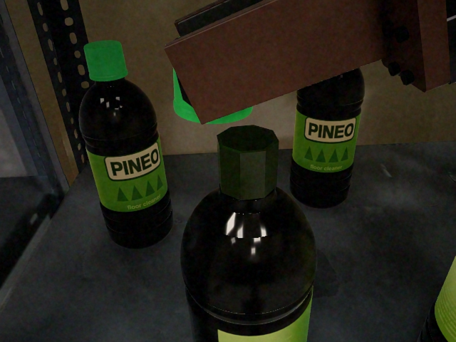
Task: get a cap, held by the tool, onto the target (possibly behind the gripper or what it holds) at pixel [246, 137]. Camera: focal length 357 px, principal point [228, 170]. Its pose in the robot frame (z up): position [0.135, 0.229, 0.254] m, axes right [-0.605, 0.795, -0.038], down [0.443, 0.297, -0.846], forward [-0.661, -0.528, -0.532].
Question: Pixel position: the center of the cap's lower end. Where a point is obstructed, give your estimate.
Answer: [213, 107]
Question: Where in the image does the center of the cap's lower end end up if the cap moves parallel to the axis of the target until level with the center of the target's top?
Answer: [215, 134]
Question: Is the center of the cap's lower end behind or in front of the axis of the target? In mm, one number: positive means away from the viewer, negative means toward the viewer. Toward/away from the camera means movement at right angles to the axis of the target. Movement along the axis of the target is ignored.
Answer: 4.4
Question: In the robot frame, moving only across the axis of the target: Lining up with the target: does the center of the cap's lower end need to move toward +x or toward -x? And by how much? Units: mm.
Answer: -x, 4.3 mm
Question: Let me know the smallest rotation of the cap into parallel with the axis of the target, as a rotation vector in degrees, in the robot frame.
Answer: [3, 2, 0]
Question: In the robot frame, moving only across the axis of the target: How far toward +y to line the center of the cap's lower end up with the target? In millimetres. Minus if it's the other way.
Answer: 12.6
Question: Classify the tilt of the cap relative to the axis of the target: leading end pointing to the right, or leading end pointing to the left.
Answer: Left
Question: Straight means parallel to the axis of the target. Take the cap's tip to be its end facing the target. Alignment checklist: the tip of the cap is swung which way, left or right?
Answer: left
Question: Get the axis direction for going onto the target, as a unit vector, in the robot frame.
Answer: [0.00, 0.00, -1.00]
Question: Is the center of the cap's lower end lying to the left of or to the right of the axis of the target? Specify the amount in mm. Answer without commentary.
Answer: Left, 12.6 mm
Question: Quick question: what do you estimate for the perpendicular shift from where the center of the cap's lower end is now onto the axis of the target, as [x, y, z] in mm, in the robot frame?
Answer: [-4.3, 12.6, 0.0]
